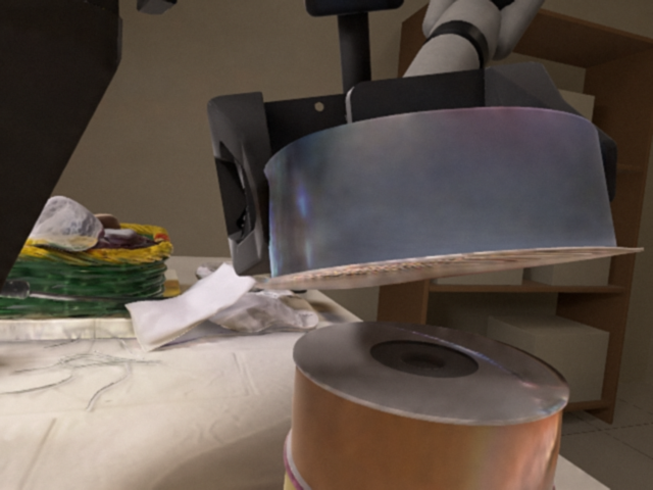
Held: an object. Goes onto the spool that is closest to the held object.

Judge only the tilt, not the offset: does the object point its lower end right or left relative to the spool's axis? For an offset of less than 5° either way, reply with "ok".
Right
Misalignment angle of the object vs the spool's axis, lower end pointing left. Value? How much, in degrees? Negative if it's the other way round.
-12
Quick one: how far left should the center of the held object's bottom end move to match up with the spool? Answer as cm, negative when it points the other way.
-0.05
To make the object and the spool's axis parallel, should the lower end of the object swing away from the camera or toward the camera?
Away
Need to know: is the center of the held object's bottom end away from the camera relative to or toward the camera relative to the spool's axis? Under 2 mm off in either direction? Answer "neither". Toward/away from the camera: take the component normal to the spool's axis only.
Toward
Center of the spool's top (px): [422, 356]
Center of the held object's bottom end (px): [428, 277]
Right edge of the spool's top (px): [565, 377]
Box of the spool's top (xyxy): [291, 321, 569, 420]
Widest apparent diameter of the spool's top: 280 px
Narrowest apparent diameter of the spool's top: 90 px
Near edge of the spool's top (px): [417, 414]
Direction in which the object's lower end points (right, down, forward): [0.10, 0.99, -0.12]
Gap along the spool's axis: 2.18 cm
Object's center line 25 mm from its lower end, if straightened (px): [438, 177]
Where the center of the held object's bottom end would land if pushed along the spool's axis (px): [420, 361]
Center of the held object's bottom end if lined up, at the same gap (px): [430, 275]
